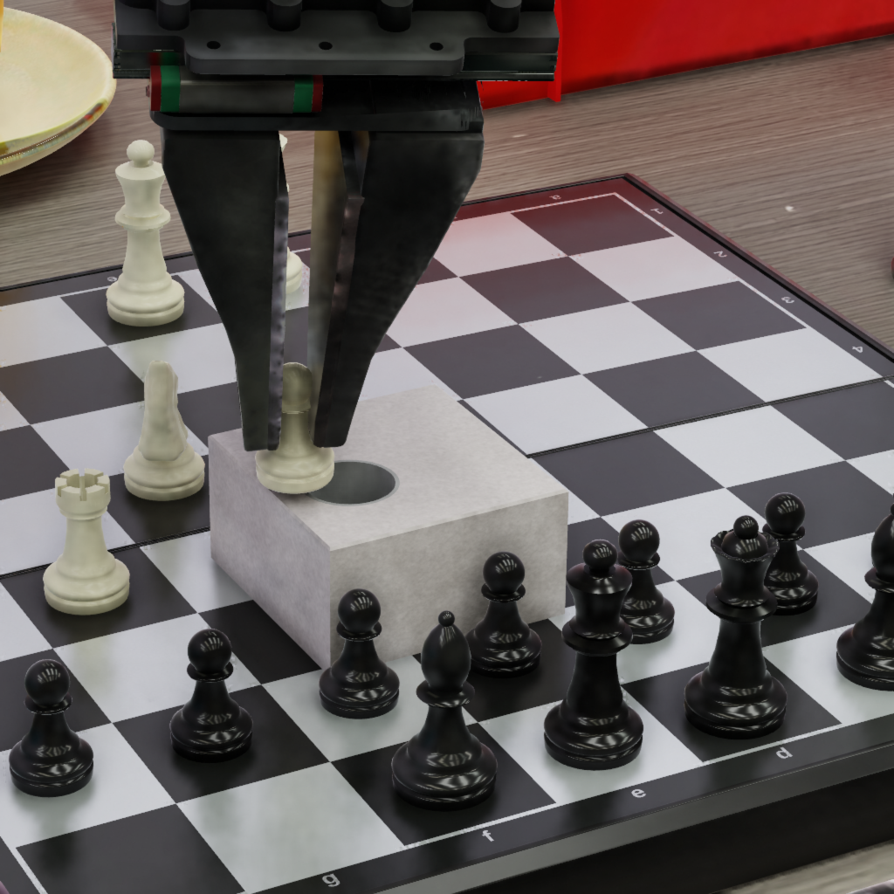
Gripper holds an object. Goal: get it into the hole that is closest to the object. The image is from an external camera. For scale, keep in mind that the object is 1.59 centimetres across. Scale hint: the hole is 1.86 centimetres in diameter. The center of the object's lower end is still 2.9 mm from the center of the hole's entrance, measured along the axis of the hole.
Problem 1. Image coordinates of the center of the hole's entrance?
(349, 482)
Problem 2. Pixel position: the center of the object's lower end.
(295, 476)
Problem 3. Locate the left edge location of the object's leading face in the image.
(256, 476)
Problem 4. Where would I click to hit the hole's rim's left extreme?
(303, 482)
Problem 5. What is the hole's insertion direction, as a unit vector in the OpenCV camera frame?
[-0.01, 0.89, 0.45]
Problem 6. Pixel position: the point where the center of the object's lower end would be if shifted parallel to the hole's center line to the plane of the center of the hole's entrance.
(295, 488)
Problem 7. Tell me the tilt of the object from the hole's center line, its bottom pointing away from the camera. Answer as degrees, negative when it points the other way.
1
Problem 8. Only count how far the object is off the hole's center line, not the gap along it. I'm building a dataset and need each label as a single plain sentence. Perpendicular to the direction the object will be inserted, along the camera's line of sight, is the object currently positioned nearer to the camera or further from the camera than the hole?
It is positioned nearer to the camera.
